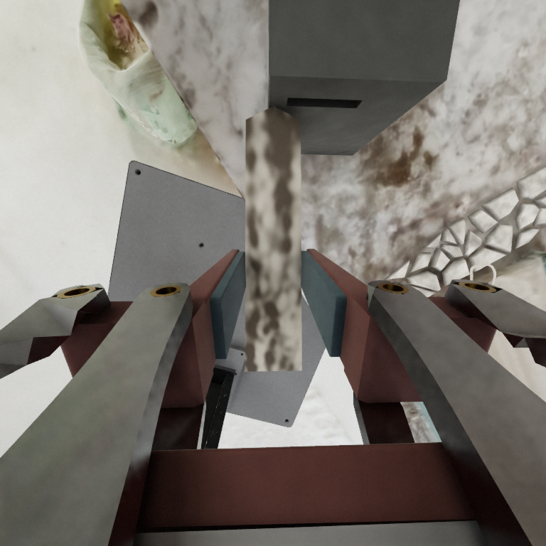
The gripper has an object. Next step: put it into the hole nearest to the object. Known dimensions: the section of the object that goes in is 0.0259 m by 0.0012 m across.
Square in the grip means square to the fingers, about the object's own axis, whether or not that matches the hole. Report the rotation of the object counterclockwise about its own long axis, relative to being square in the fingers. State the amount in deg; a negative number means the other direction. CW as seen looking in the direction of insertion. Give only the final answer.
0
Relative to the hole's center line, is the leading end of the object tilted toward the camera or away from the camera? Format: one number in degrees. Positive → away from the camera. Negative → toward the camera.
-5
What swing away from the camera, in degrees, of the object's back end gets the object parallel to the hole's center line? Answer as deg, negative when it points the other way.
-5
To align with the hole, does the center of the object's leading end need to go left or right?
right
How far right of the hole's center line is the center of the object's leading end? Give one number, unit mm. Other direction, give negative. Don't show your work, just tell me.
-21.2
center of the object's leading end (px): (273, 106)
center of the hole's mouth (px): (323, 103)
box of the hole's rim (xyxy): [286, 97, 362, 108]
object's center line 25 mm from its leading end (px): (273, 170)
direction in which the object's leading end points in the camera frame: [0.00, -0.95, -0.30]
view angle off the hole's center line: 64°
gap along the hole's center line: 0.2 mm
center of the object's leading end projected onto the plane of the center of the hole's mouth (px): (273, 106)
